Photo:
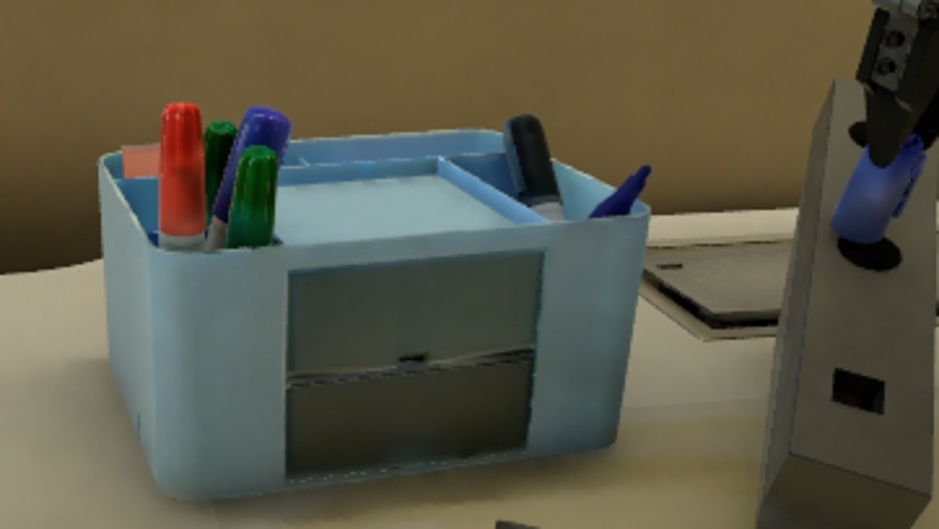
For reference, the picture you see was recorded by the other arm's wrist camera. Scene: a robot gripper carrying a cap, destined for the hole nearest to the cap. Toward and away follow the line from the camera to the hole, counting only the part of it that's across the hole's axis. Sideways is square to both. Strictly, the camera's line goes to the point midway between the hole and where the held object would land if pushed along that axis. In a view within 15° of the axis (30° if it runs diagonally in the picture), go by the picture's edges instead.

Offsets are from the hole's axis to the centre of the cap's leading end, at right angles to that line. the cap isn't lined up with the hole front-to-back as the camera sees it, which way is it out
back, away from the camera
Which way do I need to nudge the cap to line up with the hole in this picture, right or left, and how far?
Right, 7.1 mm
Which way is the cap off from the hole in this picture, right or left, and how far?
Left, 7.1 mm
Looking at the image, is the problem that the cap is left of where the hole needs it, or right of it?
It's left of it.
